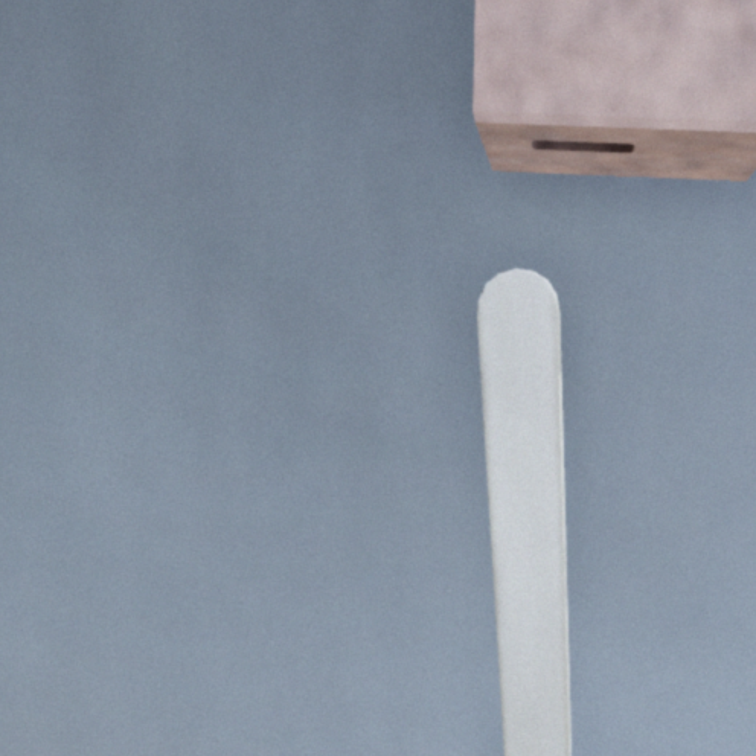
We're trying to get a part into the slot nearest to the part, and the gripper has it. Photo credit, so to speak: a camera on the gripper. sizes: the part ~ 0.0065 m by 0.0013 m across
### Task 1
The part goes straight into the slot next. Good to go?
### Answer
Not yet. Swing the part's tail end 5° left, pivoting on its leading end. Twist it 9° clockwise, as seen from its tail end. Shift the part 0.0045 m right. Then slide it straight in.
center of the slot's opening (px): [582, 146]
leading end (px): [516, 269]
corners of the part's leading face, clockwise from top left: [478, 271], [550, 265], [553, 267], [483, 273]
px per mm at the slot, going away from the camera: 4.1
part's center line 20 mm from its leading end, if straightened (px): [505, 531]
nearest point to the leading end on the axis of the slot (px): [574, 272]
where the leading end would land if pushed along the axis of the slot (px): [521, 143]
